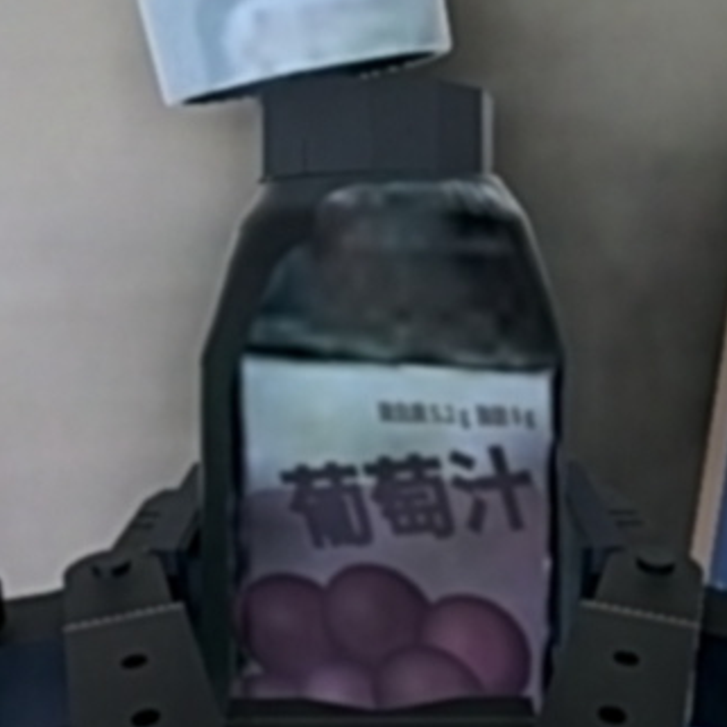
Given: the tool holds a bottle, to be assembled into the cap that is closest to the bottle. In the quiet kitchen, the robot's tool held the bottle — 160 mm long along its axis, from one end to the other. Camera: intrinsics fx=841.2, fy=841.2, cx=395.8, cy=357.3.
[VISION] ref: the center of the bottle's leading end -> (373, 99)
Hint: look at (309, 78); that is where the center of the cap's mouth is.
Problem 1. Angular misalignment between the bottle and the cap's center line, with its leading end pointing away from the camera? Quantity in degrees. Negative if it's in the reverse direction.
8
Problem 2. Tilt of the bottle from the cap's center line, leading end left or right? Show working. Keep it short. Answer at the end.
Leading end at (373, 99)
50 mm back along its center line: (376, 412)
If it were straight, that would be at (428, 396)
The difference has a component of 53.4 px left
At about 5.92 px/mm, that's 53.4 / 5.92 = 9.0 mm
Its tail end leans asin(9.0 / 50) = 10° that way, so its leading end points right
So: Right
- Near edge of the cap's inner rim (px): (302, 68)
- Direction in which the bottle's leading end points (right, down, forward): [-0.01, -0.99, -0.12]
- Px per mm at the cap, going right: 6.7
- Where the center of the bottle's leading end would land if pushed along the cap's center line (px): (368, 69)
